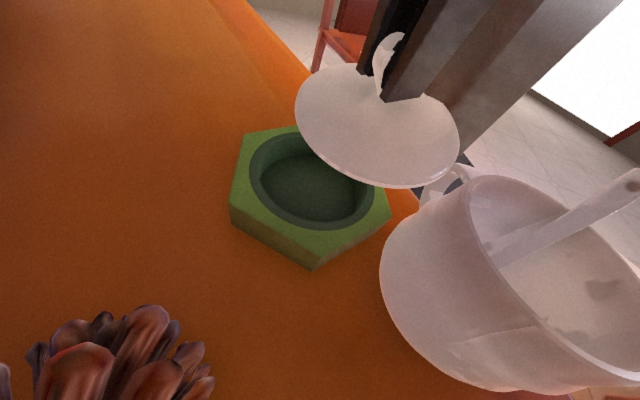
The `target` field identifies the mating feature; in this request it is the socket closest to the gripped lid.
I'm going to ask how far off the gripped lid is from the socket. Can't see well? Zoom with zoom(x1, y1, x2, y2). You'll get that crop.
zoom(200, 30, 570, 400)
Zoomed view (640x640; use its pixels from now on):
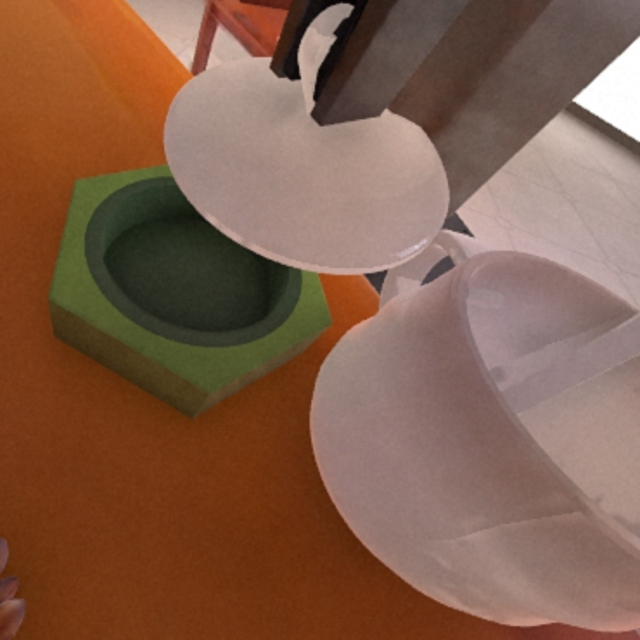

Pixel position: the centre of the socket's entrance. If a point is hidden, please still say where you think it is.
[200, 248]

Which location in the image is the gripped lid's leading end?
[306, 155]

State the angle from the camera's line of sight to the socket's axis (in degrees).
44.8°

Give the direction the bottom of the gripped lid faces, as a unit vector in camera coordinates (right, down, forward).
[-0.16, 0.47, 0.87]

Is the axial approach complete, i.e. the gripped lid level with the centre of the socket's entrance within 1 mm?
No

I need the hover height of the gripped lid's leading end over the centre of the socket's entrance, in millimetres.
55.7 mm

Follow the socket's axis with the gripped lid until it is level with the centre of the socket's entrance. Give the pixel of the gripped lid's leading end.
[239, 280]

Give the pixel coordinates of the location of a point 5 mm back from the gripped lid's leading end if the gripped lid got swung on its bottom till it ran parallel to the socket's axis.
[315, 137]

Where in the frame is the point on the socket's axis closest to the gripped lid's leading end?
[247, 114]

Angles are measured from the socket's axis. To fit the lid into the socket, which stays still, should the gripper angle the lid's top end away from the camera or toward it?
Angle the top end 9.1 degrees away from the camera.

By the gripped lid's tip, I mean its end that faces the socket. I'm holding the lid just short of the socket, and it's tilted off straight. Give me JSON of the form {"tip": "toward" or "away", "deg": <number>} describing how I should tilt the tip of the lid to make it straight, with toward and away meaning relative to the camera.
{"tip": "toward", "deg": 9.1}

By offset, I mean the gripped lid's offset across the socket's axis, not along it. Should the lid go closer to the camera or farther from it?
Farther

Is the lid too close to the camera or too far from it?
Too close

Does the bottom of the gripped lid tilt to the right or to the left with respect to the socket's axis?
Right

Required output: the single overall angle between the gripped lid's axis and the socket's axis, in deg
9.5°

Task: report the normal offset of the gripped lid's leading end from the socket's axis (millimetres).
20.5 mm
